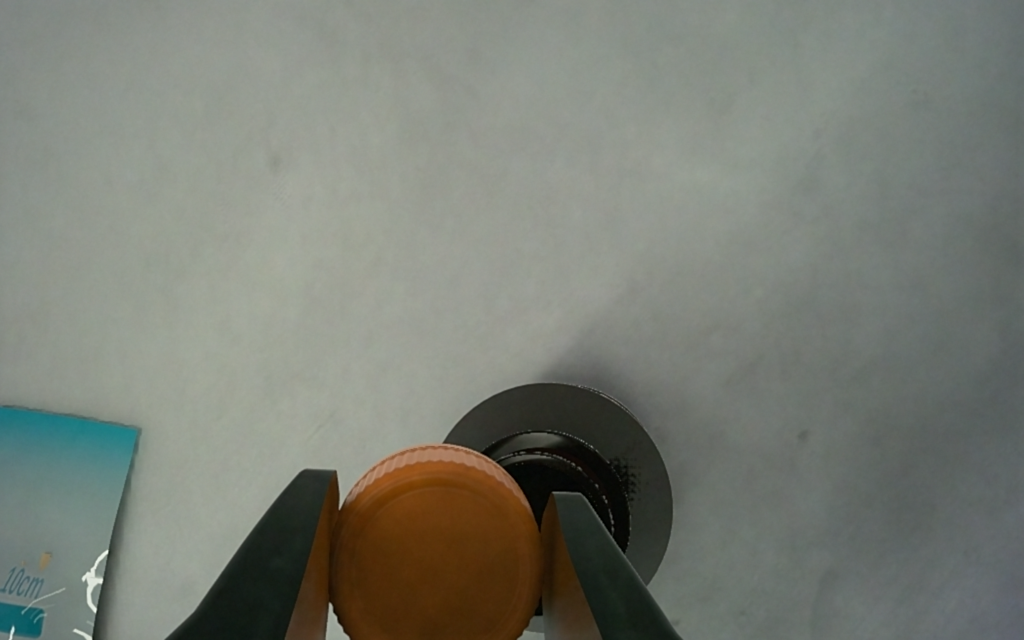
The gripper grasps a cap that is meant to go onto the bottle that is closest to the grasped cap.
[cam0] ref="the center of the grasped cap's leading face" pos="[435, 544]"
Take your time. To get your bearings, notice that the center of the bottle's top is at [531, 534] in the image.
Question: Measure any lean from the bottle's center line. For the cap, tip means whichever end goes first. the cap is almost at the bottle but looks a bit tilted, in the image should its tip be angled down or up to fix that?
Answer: its tip should be angled down.
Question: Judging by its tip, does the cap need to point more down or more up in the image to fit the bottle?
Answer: down
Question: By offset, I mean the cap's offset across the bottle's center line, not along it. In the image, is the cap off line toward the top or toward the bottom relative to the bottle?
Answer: Toward the bottom
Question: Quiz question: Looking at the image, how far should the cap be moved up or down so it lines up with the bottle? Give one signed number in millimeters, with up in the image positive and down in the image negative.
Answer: +0.9 mm
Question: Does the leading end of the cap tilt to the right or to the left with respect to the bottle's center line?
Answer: Left
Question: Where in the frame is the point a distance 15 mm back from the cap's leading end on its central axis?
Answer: [436, 568]
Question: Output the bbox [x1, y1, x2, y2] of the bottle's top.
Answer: [451, 453, 612, 616]
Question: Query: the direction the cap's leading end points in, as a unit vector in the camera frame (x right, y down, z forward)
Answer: [-0.08, 0.01, 1.00]
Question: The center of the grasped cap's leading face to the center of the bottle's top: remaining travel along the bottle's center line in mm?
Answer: Can't tell exactly when looking along the axis: roughly 0 to 14 mm. A side view would settle it.
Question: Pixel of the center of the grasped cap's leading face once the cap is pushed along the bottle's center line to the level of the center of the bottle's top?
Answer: [441, 539]
